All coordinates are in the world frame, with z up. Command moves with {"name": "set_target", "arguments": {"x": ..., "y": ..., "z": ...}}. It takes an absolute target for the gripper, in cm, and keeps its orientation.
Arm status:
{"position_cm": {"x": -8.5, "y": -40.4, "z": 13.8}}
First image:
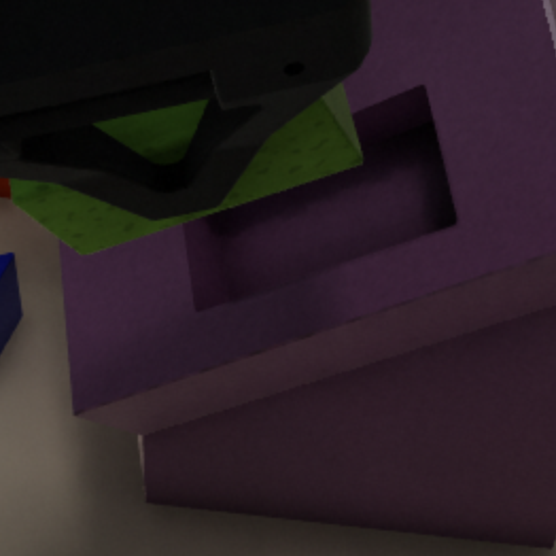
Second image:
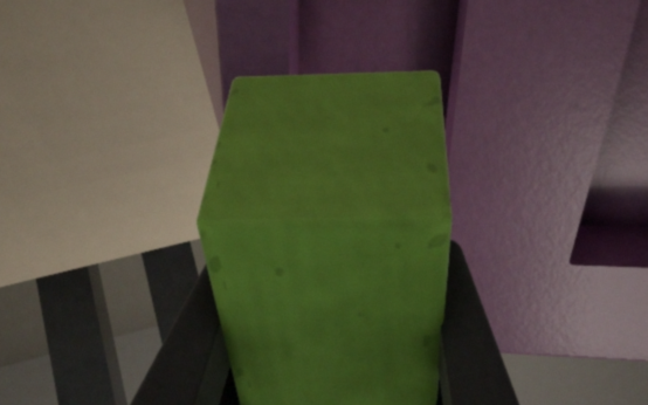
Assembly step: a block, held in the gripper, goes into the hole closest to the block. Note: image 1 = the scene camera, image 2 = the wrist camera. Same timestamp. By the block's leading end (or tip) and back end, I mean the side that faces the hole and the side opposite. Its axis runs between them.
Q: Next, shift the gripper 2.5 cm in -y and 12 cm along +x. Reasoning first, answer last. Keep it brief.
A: Now at {"x": -8.5, "y": -40.4, "z": 13.8}
Move by {"x": 12.0, "y": -2.5, "z": 0.0}
x: -8.5 + 12.0 = 3.5
y: -40.4 - 2.5 = -42.9
z: 13.8 + 0.0 = 13.8
=> {"name": "set_target", "arguments": {"x": 3.5, "y": -42.9, "z": 13.8}}
